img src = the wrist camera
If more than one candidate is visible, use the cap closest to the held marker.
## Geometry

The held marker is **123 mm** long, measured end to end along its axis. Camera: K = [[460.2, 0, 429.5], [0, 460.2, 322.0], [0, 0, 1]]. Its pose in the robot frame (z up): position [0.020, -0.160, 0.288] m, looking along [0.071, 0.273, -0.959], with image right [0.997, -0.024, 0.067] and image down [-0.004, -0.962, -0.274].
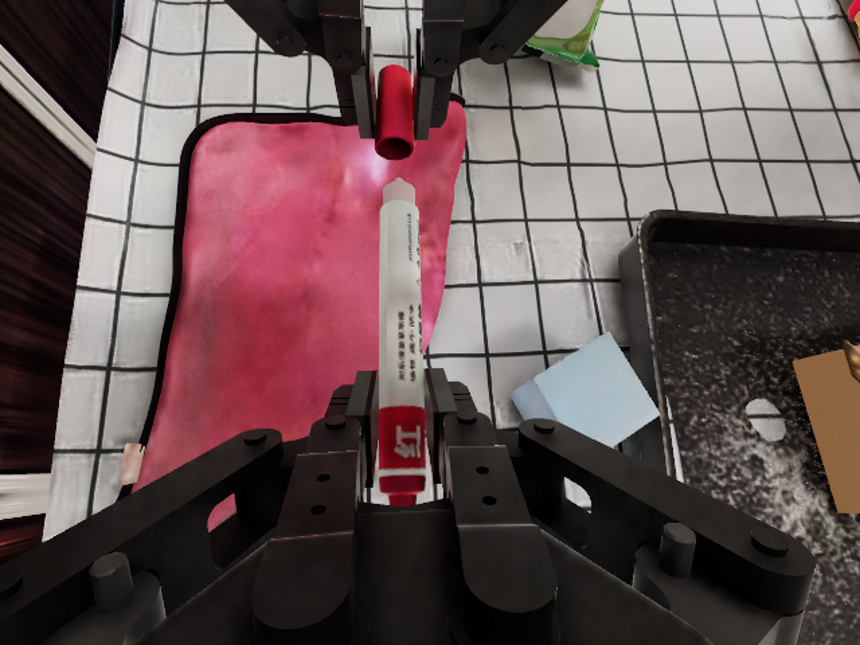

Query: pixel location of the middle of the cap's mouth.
(394, 149)
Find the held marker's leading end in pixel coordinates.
(399, 178)
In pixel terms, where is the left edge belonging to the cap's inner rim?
(377, 148)
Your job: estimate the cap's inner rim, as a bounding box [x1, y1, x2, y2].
[377, 138, 411, 159]
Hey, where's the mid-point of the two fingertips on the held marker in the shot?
(401, 403)
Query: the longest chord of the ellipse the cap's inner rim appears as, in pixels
34 px
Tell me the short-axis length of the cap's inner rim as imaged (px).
21 px
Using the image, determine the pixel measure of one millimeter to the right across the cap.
2.5
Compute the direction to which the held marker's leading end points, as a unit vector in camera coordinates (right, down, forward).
[-0.03, -0.94, 0.35]
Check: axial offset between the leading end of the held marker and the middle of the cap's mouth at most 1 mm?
no
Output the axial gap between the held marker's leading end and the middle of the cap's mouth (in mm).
13 mm
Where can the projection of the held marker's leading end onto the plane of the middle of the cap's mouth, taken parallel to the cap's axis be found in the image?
(398, 149)
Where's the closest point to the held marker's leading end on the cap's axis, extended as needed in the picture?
(394, 178)
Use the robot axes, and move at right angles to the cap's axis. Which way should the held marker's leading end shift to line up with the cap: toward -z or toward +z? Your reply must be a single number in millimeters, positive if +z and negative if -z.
0
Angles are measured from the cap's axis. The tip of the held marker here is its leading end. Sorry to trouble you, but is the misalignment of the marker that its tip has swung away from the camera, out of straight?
Yes
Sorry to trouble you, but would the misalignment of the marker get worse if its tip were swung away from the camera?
Yes
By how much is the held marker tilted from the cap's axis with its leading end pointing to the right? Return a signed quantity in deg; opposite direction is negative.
0
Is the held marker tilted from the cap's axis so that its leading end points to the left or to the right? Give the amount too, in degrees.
0°
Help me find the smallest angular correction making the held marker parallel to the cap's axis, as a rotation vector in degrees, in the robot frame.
[5, 0, 0]
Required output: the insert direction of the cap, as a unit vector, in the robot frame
[0.00, 1.00, 0.00]
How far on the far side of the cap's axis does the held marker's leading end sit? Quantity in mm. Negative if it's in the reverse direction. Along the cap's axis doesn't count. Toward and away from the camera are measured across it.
0
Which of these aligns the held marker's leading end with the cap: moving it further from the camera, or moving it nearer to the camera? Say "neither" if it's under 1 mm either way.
neither
